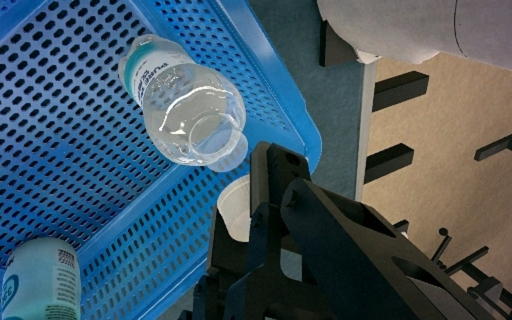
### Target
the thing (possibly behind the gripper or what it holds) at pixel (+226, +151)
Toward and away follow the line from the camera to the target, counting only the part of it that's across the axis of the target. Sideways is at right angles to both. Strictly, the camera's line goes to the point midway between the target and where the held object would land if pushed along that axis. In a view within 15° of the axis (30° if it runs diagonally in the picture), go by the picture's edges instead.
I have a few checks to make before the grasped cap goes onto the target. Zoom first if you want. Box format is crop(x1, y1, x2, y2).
crop(130, 120, 290, 280)
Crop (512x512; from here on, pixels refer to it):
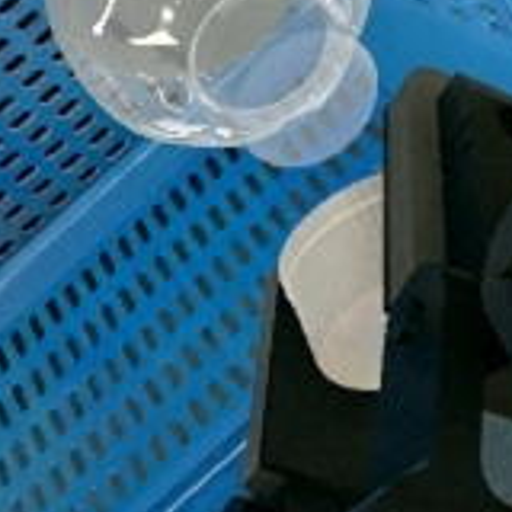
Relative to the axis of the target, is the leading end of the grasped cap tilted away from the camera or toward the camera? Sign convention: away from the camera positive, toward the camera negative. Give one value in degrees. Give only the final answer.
-13
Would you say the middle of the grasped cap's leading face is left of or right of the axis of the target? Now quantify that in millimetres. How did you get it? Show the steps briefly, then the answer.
Leading end at (388, 237), target at (308, 100)
Gap along the axis ≈ 38.6 mm
Pushed straight on, it lands at (279, 106)
Its miss has a component of 25.7 px left
Scale that way ≈ 6.25 px/mm
Offset = 25.7 / 6.25 = 4.1 mm
=> left, 4.1 mm
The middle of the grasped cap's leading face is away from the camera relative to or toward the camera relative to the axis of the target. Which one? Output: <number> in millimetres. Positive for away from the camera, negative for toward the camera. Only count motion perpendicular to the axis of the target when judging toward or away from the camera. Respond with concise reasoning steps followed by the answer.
Leading end at (388, 237), target at (308, 100)
Gap along the axis ≈ 38.6 mm
Pushed straight on, it lands at (279, 106)
Its miss has a component of 14.5 px toward the camera
Scale that way ≈ 5.05 px/mm
Offset = 14.5 / 5.05 = 2.9 mm
=> -2.9
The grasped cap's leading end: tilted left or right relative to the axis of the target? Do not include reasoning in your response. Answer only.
right
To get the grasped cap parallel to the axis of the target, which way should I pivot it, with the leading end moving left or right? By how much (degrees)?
left, 14 degrees
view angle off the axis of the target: 37 degrees
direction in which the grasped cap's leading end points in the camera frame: [-0.35, -0.73, 0.58]
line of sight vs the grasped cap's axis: 59 degrees
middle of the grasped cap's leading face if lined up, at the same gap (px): (421, 228)
